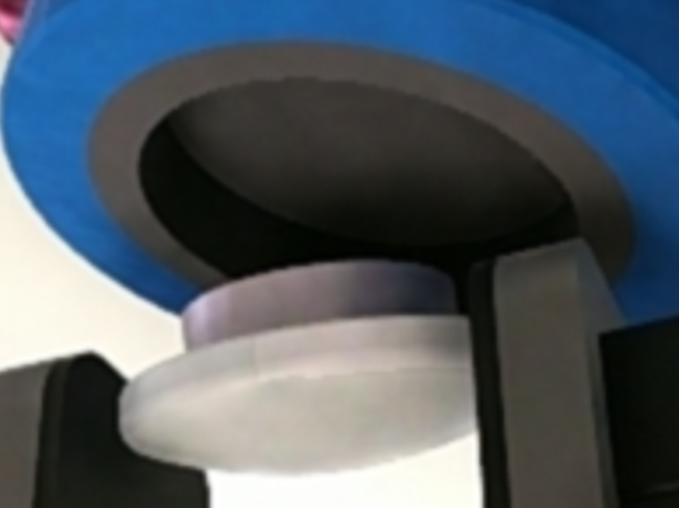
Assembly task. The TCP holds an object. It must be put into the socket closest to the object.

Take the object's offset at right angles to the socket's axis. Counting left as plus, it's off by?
1 mm
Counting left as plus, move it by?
-1 mm
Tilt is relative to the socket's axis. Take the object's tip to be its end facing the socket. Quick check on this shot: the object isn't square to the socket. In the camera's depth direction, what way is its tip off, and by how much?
Toward the camera, 10.8°
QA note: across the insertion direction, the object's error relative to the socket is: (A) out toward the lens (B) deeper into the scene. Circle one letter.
B
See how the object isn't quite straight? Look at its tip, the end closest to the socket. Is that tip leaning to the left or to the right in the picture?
Left
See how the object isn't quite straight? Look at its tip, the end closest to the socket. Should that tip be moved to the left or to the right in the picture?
Right
